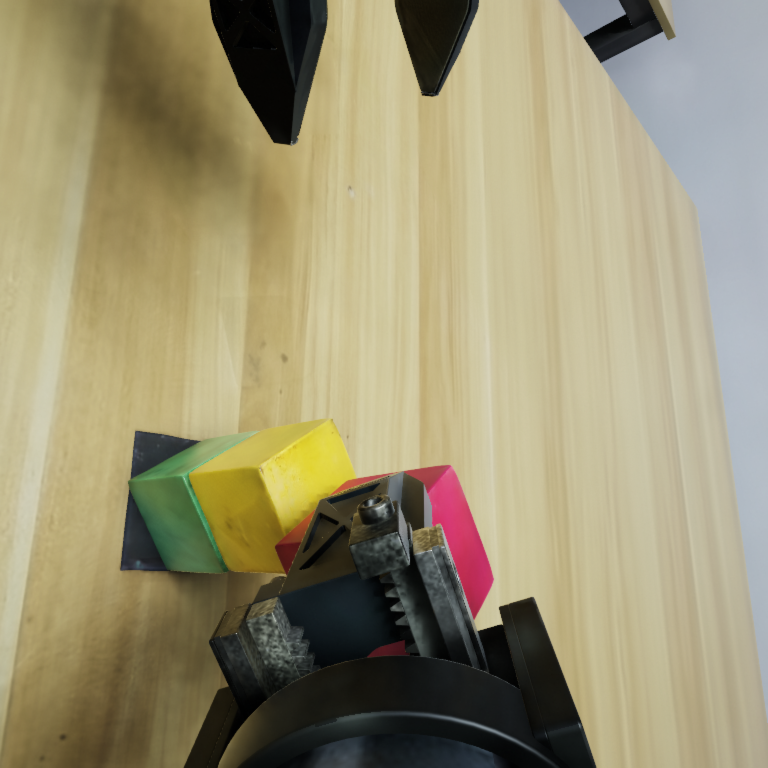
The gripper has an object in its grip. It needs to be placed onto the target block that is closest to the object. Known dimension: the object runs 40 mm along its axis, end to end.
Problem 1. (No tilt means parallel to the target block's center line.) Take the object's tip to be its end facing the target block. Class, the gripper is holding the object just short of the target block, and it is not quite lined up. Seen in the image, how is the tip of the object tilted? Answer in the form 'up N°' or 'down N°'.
down 3°

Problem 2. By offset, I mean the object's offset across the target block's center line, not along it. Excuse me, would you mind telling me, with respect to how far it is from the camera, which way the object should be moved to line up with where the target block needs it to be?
Farther from the camera

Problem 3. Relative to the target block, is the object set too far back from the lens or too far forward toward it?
Too far forward toward the lens, 5.1 mm.

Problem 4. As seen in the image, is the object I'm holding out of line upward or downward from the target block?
downward

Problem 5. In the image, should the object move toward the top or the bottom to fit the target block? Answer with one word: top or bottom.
top

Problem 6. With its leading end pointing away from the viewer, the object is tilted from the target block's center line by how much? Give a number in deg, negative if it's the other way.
-6
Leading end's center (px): (336, 566)
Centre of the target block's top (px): (319, 492)
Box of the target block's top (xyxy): [255, 415, 373, 577]
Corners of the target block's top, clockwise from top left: (255, 466), (334, 415), (373, 513), (303, 577)
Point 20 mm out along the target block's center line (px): (364, 489)
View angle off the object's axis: 51°
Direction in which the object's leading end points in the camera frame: [-0.82, 0.19, 0.54]

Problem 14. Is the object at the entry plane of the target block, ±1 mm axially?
No
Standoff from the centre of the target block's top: 12.9 mm
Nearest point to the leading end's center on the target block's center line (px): (347, 490)
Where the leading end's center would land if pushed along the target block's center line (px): (307, 565)
